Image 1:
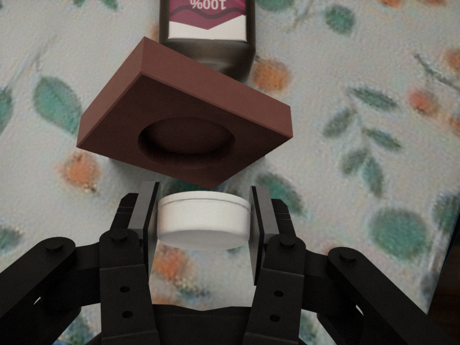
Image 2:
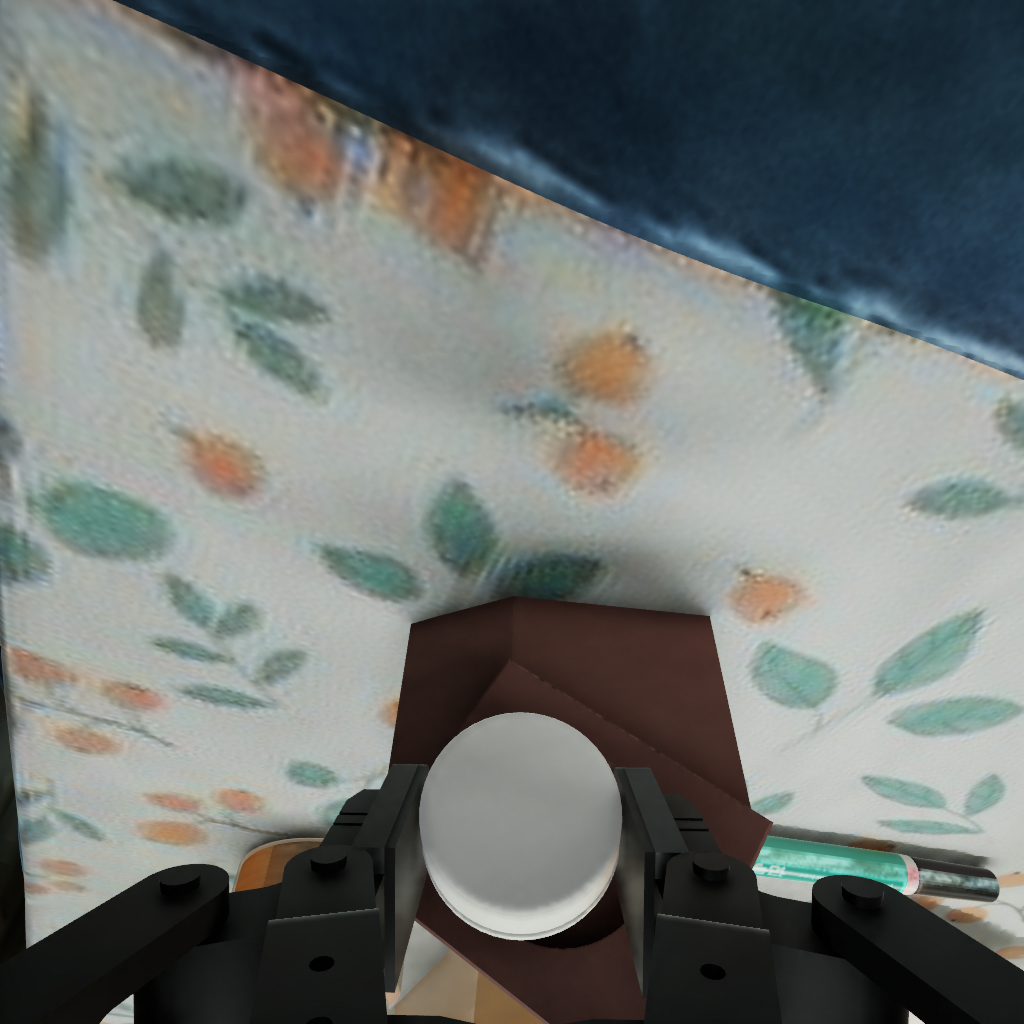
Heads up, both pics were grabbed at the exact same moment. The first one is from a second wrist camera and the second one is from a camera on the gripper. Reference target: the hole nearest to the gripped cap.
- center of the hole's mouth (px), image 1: (187, 145)
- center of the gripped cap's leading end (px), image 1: (204, 206)
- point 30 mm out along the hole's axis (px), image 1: (185, 207)
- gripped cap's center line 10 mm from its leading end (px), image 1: (203, 230)
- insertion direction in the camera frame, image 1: [-0.02, -0.88, 0.48]
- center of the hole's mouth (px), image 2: (559, 839)
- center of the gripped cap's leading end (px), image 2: (521, 830)
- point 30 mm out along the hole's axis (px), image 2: (560, 811)
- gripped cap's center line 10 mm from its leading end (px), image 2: (520, 812)
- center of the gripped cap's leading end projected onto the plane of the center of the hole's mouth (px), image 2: (525, 856)
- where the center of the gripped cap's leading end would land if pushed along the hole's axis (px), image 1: (205, 141)

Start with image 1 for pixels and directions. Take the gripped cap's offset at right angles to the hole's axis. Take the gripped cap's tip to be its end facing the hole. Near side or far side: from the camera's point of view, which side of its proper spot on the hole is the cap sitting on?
Near side

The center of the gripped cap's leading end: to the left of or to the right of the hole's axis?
right

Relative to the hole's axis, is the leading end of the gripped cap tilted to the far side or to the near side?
near side

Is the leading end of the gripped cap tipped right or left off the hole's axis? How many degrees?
right, 1°

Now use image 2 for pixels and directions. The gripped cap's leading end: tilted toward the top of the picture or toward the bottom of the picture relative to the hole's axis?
down

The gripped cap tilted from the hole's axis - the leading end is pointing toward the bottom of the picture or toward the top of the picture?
down
